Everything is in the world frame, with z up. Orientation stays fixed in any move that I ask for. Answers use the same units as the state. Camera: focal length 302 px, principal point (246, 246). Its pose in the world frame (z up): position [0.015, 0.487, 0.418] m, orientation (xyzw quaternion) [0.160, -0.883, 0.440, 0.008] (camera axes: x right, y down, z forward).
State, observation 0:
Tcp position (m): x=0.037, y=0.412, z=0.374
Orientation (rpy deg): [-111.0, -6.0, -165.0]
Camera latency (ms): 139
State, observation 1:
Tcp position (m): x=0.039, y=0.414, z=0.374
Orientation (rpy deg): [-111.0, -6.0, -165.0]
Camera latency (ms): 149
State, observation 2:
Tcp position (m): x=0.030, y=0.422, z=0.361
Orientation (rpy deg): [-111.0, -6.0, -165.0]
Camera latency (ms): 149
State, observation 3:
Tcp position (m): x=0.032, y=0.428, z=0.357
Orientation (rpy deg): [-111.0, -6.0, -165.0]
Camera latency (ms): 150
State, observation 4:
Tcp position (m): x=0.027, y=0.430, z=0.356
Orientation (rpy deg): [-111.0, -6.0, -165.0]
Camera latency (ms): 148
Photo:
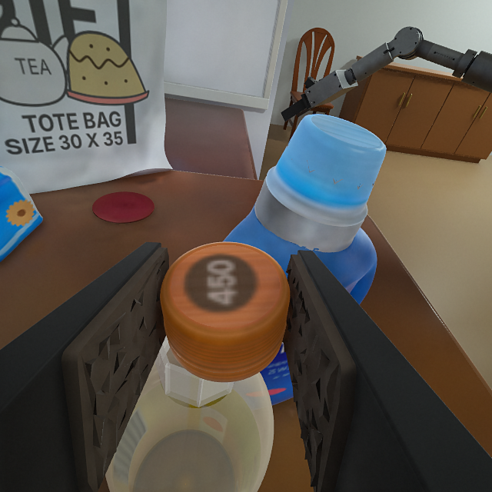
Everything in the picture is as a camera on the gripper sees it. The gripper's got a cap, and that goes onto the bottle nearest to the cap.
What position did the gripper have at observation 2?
x=0.030, y=0.422, z=0.361
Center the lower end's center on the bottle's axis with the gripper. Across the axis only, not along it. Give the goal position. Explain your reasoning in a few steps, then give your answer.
Now at x=0.027, y=0.430, z=0.356
Move by x=0.006, y=0.002, z=0.000
x: 0.027 + 0.006 = 0.033
y: 0.430 + 0.002 = 0.432
z: 0.356 + 0.000 = 0.356
So: x=0.033, y=0.432, z=0.356
